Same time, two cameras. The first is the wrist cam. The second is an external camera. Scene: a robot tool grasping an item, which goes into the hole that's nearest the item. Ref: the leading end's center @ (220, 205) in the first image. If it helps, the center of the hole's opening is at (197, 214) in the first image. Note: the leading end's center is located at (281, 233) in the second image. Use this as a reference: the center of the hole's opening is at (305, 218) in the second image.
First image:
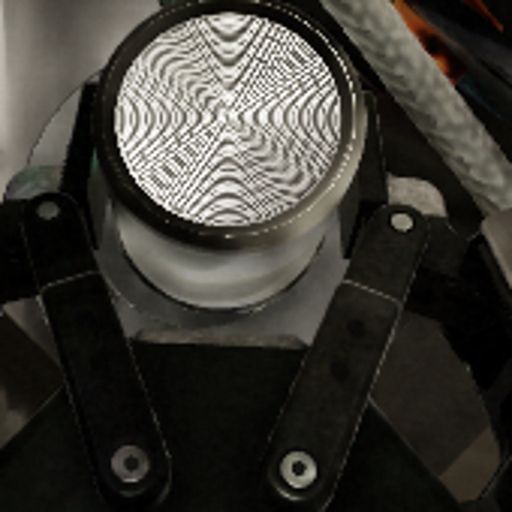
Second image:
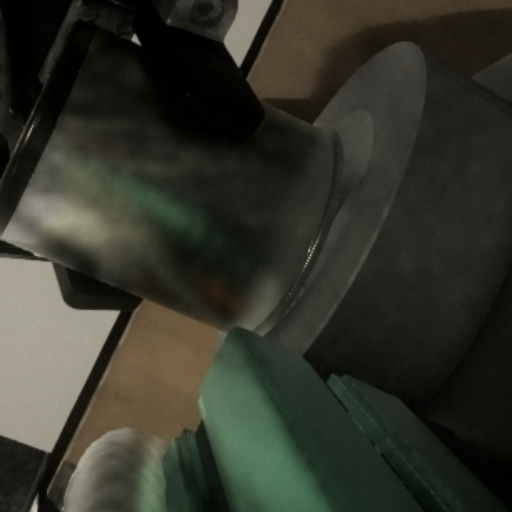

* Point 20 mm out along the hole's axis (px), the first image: (197, 203)
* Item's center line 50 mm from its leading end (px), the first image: (224, 147)
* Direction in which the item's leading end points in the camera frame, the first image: [0.02, 0.27, 0.96]
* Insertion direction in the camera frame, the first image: [0.01, 0.16, 0.99]
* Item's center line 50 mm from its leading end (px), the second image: (108, 156)
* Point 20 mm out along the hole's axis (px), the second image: (240, 184)
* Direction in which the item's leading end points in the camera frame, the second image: [0.85, 0.39, 0.36]
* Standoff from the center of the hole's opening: 3.6 mm
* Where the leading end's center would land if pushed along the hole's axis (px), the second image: (292, 239)
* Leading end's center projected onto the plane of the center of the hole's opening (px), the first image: (220, 207)
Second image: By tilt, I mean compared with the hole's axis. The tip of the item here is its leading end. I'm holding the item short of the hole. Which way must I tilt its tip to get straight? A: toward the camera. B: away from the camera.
A
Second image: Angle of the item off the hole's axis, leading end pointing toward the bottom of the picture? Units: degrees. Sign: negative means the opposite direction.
-3
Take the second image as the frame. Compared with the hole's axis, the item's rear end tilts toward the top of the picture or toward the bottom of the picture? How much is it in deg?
Down, 3°
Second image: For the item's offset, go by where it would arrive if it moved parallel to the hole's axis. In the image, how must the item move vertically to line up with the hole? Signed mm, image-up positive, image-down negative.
+6.8 mm
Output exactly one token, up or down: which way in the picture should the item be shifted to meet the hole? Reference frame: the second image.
up
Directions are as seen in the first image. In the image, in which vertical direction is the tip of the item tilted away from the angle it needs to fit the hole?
Down
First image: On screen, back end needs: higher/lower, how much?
Lower, 6°
